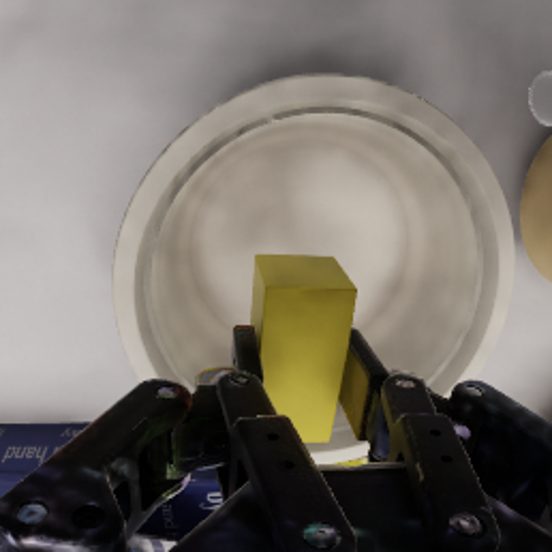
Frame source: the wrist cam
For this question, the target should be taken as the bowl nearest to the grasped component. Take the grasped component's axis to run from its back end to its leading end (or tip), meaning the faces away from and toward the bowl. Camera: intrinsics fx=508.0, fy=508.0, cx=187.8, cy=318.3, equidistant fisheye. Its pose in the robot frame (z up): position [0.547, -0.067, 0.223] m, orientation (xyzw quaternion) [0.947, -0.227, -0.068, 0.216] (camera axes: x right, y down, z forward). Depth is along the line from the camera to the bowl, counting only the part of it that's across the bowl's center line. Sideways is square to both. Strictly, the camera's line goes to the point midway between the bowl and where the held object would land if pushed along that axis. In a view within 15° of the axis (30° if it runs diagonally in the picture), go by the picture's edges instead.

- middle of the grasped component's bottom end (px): (287, 330)
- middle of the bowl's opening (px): (328, 299)
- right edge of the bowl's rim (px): (494, 228)
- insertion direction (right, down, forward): [0.03, -0.44, 0.90]
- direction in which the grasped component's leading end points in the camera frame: [0.02, -0.44, 0.90]
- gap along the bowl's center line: 1 mm
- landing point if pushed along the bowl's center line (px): (287, 329)
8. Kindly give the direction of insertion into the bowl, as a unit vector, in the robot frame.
[0.00, 0.00, -1.00]
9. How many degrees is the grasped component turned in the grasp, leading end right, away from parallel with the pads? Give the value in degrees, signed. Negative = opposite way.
-1
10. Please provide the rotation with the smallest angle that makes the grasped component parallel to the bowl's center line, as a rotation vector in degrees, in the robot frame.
[-1, -1, 0]
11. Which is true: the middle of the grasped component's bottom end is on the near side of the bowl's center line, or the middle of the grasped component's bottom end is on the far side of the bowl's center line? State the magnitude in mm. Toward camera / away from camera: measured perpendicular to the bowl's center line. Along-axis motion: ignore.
far side, 5 mm
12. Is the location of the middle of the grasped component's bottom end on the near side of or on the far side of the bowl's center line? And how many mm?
far side, 5 mm
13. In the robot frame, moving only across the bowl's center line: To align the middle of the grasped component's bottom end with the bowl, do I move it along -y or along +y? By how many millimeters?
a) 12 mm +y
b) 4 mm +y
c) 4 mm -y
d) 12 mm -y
b
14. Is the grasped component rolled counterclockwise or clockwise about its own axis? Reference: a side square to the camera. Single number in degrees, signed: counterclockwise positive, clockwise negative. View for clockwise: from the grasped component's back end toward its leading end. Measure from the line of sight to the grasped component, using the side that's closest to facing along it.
-22
